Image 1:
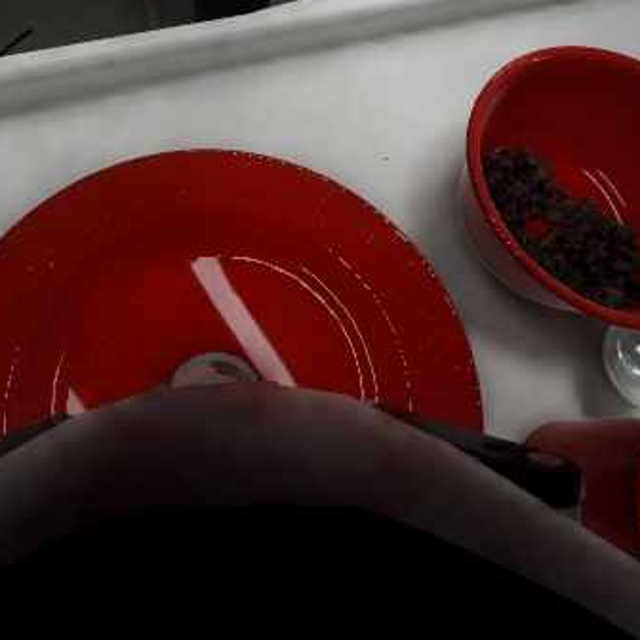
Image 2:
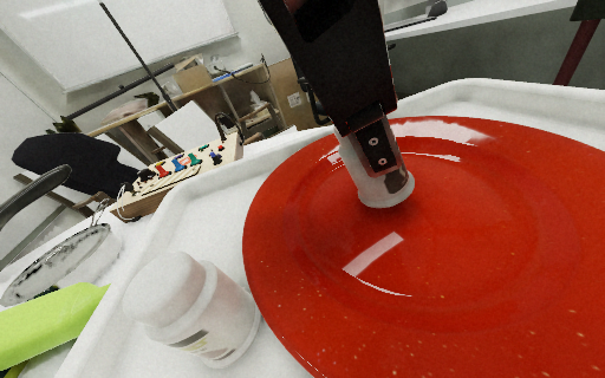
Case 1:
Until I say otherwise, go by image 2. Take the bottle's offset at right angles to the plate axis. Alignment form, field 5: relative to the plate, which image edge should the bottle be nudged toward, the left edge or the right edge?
Right edge
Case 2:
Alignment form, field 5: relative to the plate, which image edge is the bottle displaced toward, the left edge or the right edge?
Left edge
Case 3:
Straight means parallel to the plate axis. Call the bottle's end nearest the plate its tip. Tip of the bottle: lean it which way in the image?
Left
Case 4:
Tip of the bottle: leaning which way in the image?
Right
